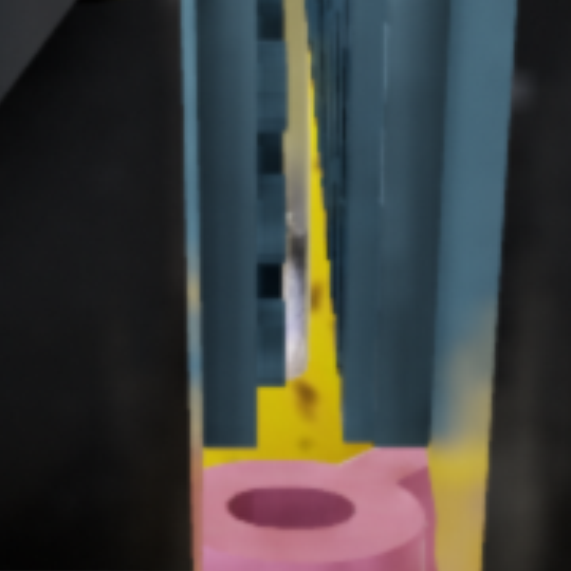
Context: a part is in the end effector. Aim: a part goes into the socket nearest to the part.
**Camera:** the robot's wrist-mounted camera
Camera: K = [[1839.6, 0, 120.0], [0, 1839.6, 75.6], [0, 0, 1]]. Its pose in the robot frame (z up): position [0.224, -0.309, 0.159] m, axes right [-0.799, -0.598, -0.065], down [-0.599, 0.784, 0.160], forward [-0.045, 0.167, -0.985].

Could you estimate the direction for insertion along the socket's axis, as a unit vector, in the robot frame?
[-0.59, 0.81, 0.00]
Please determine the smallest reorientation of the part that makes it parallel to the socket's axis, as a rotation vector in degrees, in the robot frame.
[13, 9, -1]
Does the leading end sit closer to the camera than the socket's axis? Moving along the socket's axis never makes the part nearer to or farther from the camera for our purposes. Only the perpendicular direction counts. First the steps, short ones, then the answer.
Leading end at (284, 369), socket at (290, 507)
Gap along the axis ≈ 9.0 mm
Pushed straight in, it lands at (281, 486)
Its miss has a component of 20.1 px farther from the camera
Scale that way ≈ 5.29 px/mm
Offset = 20.1 / 5.29 = 3.8 mm
So: no
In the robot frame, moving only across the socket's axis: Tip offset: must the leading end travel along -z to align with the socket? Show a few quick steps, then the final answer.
Move right ≈ 0.7 mm, along [-0.81, -0.59, 0.03]
Move farther from the camera ≈ -3.8 mm, along [-0.03, -0.02, -1.00]
z: 0.7 × 0.03 + -3.8 × -1.0 = 3.8 mm
So: no
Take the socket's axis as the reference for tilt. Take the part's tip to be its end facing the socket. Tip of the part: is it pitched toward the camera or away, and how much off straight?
Away, 16°
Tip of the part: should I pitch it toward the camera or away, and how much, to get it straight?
Toward, 16°
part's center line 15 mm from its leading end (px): (288, 188)
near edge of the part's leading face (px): (284, 383)
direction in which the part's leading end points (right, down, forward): [0.02, 0.91, 0.42]
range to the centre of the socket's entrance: 13.6 cm
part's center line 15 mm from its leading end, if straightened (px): (289, 168)
